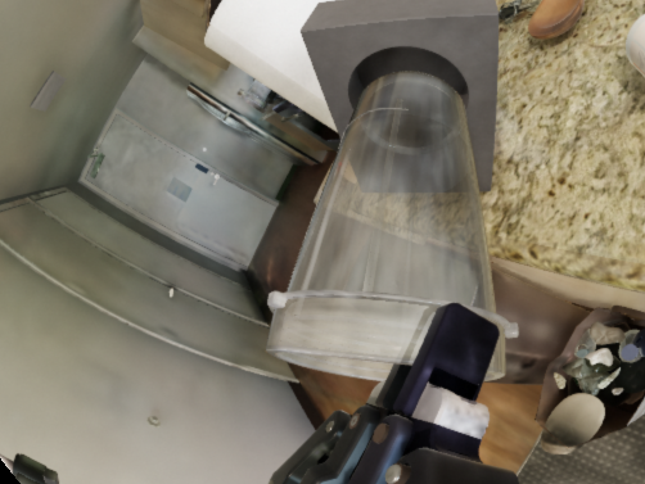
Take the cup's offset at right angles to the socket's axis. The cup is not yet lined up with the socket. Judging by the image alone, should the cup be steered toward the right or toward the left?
Toward the left

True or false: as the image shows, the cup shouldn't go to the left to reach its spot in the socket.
False

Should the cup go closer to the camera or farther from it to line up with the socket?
Closer

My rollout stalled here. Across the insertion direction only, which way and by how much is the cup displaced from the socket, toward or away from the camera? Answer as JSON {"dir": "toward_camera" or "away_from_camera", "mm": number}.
{"dir": "away_from_camera", "mm": 3.6}

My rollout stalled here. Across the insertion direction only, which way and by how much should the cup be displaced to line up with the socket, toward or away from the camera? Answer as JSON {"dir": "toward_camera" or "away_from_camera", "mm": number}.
{"dir": "toward_camera", "mm": 3.6}
